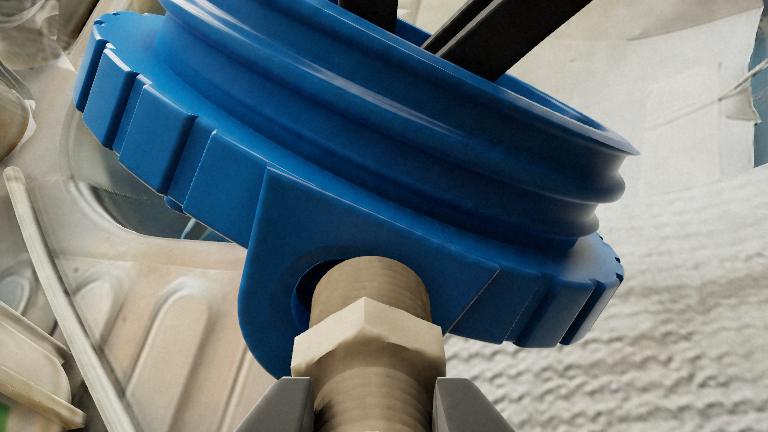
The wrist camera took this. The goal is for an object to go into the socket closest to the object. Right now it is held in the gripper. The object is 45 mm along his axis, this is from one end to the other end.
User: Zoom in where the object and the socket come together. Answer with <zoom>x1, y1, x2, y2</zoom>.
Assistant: <zoom>80, 2, 510, 432</zoom>
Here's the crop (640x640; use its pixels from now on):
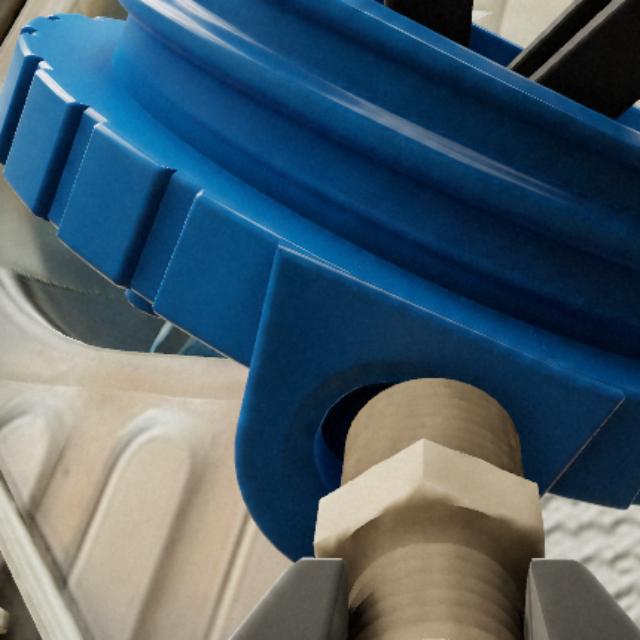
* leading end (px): [432, 449]
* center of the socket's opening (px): [388, 460]
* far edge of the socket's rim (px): [390, 545]
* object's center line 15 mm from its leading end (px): [433, 574]
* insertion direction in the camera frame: [-0.04, -0.31, 0.95]
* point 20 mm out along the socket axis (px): [385, 576]
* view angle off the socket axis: 25°
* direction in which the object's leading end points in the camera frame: [-0.02, -0.44, 0.90]
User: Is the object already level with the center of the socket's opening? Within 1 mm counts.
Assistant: no
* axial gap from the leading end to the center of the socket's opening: 14 mm
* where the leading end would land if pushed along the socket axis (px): [428, 381]
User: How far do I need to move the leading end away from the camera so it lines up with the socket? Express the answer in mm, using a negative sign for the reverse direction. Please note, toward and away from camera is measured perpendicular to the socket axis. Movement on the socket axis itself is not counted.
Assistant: 8
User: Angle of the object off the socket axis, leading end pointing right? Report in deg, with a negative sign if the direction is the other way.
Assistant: 1
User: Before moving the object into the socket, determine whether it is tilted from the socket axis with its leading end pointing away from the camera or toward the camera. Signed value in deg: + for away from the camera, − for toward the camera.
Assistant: -8
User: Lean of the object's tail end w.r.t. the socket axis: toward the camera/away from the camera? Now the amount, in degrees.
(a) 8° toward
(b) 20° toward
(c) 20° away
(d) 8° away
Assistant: d
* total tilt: 8°
